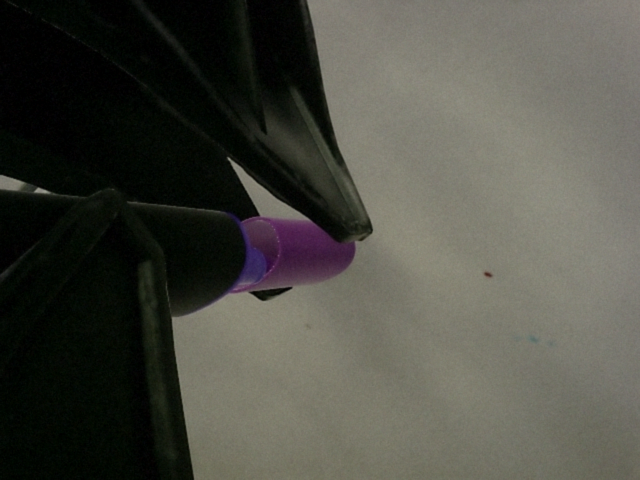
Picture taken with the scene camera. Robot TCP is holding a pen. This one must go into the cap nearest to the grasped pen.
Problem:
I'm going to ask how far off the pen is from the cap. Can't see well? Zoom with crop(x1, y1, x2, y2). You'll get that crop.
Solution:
crop(110, 130, 390, 410)
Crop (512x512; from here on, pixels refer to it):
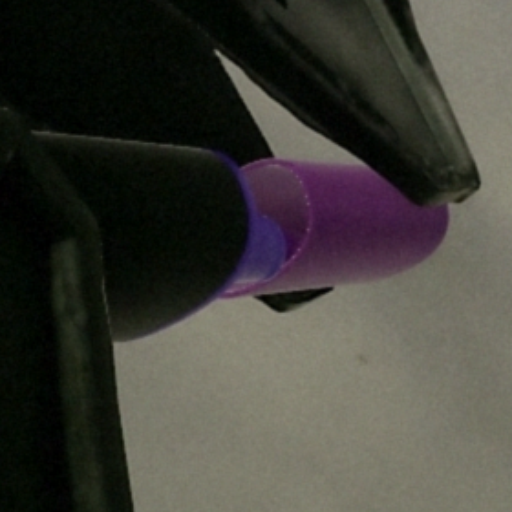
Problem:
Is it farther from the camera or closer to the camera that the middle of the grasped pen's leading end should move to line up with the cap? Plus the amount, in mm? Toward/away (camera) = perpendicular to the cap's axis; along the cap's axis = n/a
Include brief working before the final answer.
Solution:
Leading end at [290, 249], cap at [243, 230]
Gap along the axis ≈ 3.0 mm
Pushed straight in, it lands at [307, 248]
Its miss has a component of 63.6 px closer to the camera
Scale that way ≈ 5.27 px/mm
Offset = 63.6 / 5.27 = 12.1 mm
Answer: farther, 12.1 mm
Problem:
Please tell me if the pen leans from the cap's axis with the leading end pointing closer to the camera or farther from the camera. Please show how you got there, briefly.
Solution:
If it were straight, the pen would be seen about 45° from end-on
It's seen about 34° from end-on
Its tail end leans 45 - 34 = 11° closer to the camera, so its leading end points farther from the camera
Answer: farther
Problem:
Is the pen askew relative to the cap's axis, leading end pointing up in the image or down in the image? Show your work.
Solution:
Leading end at [290, 249]
20 mm back along its center line: [189, 248]
If it were straight, that would be at [162, 255]
The difference has a component of 6.2 px up in the image
At about 9.04 px/mm, that's 6.2 / 9.04 = 0.7 mm
Its tail end leans asin(0.7 / 20) = 2° that way, so its leading end points down in the image
Answer: down
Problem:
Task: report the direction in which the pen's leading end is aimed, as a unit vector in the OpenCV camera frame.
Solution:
[0.48, 0.04, 0.88]
